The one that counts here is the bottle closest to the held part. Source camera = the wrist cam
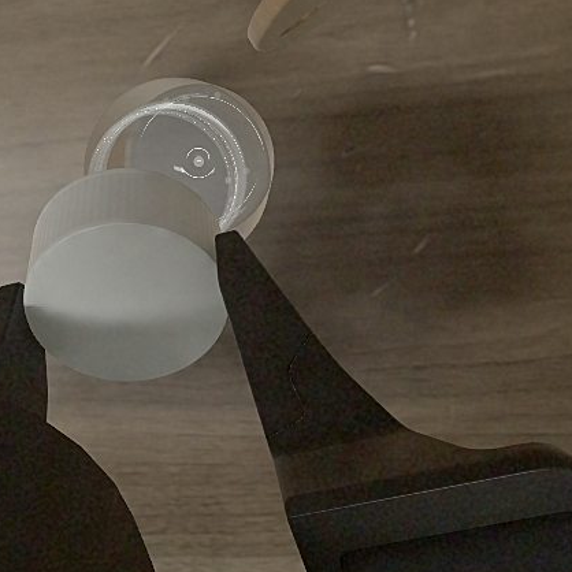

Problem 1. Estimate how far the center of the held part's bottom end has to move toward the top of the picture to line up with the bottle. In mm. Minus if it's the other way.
11.5
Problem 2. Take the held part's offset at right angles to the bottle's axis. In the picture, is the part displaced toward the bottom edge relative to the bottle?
Yes
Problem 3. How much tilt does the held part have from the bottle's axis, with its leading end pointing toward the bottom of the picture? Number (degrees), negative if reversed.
-25
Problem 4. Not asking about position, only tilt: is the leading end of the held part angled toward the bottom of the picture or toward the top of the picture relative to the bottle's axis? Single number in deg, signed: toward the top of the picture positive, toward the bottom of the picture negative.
25
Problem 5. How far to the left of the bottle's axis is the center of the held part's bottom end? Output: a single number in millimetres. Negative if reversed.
4.1
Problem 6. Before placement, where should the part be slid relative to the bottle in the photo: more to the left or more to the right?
It should be slid more to the right.
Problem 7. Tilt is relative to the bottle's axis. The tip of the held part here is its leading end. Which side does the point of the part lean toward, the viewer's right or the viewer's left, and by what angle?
The viewer's left, 9°
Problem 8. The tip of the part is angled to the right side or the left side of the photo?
It is angled to the left side.
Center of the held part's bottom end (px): [129, 250]
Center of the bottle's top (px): [159, 185]
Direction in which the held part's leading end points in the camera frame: [-0.07, -0.62, 0.78]
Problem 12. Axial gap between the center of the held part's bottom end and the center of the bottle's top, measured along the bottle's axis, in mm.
Can't tell exactly from nearly end-on: about 7 to 25 mm. A look from the side would settle it.
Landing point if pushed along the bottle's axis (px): [141, 240]
